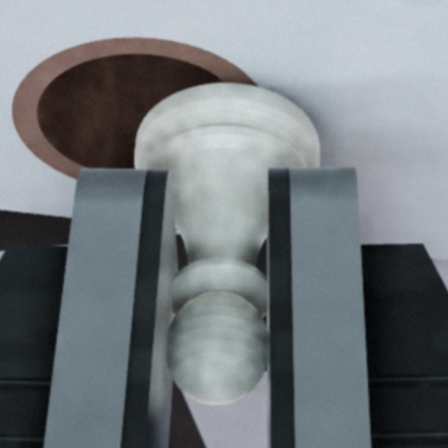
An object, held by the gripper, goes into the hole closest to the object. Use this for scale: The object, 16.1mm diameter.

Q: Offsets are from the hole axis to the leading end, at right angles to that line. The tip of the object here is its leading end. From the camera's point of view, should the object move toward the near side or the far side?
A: Toward the near side.
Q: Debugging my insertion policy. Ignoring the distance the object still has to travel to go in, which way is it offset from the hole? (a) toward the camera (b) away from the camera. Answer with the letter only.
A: b
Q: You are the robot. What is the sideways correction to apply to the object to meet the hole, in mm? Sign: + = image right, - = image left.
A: -8 mm
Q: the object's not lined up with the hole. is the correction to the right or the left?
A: to the left
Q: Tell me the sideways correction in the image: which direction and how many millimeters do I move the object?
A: Left, 8 mm
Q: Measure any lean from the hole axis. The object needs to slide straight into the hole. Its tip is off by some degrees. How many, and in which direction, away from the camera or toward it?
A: 7 degrees, away from the camera.
